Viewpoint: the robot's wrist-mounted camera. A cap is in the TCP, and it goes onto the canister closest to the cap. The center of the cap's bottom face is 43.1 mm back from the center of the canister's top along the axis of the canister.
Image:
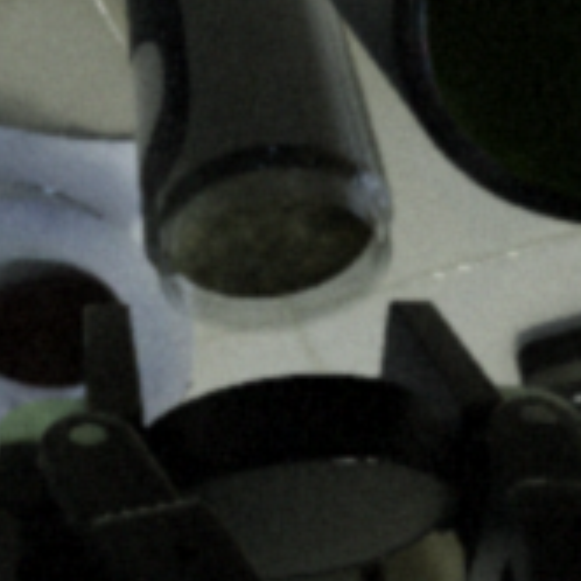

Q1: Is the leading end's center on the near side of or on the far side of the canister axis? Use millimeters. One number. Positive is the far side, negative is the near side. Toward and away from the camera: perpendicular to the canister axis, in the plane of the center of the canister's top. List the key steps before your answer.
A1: Leading end at [285, 452], canister at [272, 243]
Gap along the axis ≈ 43.1 mm
Pushed straight on, it lands at [251, 216]
Its miss has a component of 29.7 px to the near side
Scale that way ≈ 3.72 px/mm
Offset = 29.7 / 3.72 = 8.0 mm
Final answer: -8.0
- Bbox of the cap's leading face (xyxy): [127, 371, 440, 514]
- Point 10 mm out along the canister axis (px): [280, 291]
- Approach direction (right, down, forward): [-0.04, -0.82, 0.58]
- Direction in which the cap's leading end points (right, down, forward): [-0.03, -0.83, 0.56]
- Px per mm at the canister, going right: 5.9
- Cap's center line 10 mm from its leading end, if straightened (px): [293, 517]
